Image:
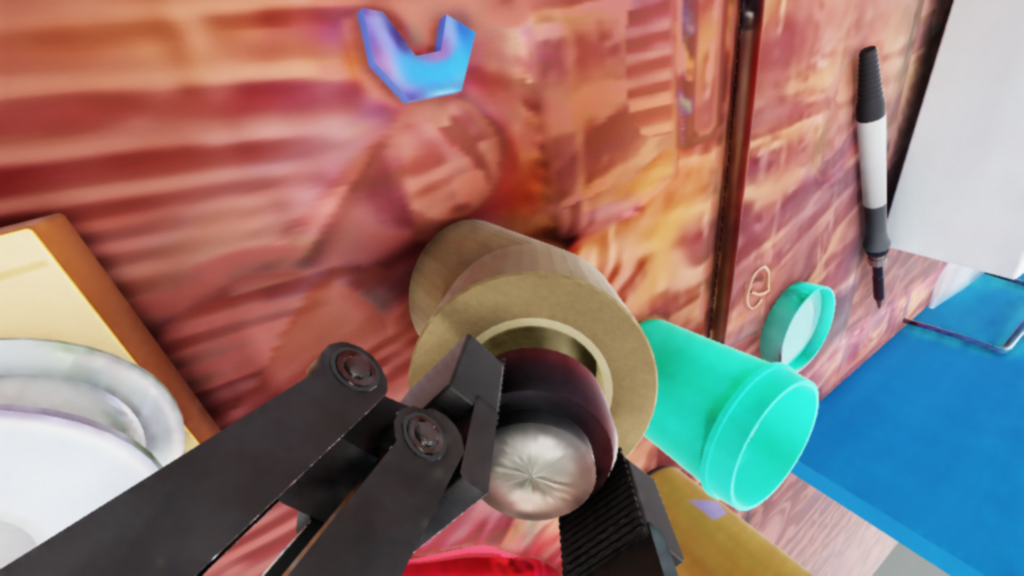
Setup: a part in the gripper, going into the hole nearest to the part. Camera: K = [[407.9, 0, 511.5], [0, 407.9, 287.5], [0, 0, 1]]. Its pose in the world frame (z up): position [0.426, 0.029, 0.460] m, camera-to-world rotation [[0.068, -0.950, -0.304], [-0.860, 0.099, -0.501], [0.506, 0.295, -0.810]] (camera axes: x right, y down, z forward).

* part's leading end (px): [533, 409]
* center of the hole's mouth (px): [531, 393]
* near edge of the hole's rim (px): [530, 325]
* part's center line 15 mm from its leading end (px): [531, 467]
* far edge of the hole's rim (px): [532, 454]
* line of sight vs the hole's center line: 30.5°
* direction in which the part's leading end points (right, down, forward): [0.07, -0.37, 0.92]
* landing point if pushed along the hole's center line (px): [533, 393]
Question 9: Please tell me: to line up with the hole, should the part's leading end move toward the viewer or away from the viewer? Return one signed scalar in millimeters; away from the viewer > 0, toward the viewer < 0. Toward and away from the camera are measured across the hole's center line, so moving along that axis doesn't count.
-0.1
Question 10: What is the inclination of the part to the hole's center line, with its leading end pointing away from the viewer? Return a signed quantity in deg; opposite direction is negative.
-5.9
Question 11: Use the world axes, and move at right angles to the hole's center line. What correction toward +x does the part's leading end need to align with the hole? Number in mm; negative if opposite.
0.0
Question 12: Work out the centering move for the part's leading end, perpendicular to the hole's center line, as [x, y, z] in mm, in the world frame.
[0.0, 0.3, -0.2]
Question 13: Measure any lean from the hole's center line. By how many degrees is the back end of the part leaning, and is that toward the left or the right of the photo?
2.1°, toward the left.
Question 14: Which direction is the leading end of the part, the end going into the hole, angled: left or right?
right
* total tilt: 6.3°
